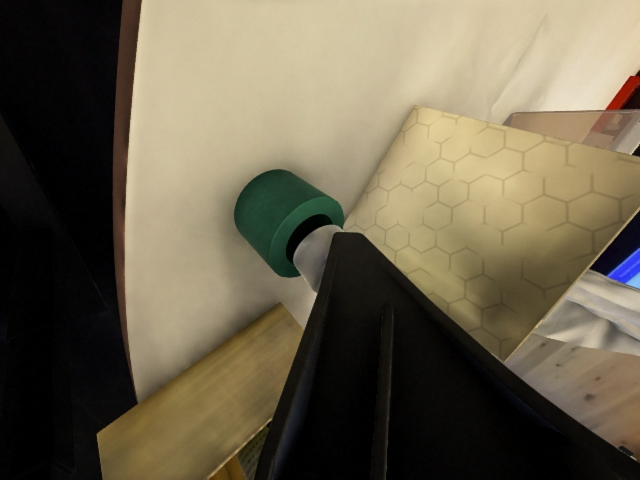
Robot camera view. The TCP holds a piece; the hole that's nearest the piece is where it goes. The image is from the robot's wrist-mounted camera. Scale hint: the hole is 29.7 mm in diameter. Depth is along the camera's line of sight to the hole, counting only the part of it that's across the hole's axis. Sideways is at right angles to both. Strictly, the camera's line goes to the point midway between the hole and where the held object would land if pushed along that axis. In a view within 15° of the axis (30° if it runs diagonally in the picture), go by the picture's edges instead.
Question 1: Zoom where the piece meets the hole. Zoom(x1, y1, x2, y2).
zoom(260, 200, 360, 300)
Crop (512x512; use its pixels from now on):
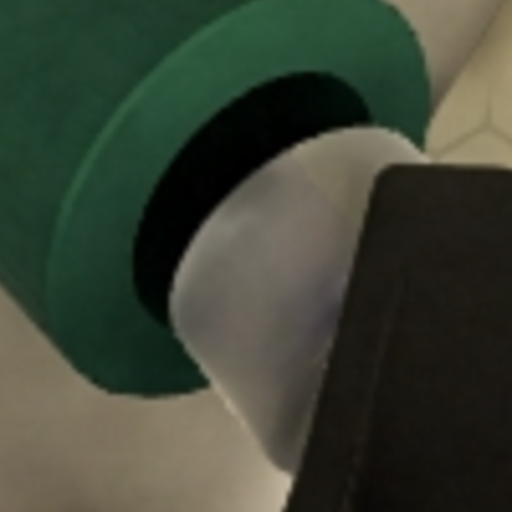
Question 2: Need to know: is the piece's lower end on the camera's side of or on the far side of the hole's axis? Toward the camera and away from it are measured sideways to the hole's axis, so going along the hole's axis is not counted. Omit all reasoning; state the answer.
far side
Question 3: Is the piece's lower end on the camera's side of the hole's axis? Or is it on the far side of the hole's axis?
far side
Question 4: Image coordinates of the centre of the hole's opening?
[260, 208]
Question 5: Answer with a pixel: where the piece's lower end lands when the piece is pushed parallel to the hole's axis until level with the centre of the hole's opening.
[267, 217]
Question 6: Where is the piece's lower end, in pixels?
[298, 244]
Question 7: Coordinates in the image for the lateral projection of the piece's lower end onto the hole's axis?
[291, 234]
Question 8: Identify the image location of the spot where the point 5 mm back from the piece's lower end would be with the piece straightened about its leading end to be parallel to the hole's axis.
[332, 273]
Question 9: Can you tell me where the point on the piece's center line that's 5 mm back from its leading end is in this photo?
[328, 278]
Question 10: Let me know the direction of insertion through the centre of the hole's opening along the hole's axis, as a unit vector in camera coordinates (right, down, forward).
[-0.64, -0.52, 0.56]
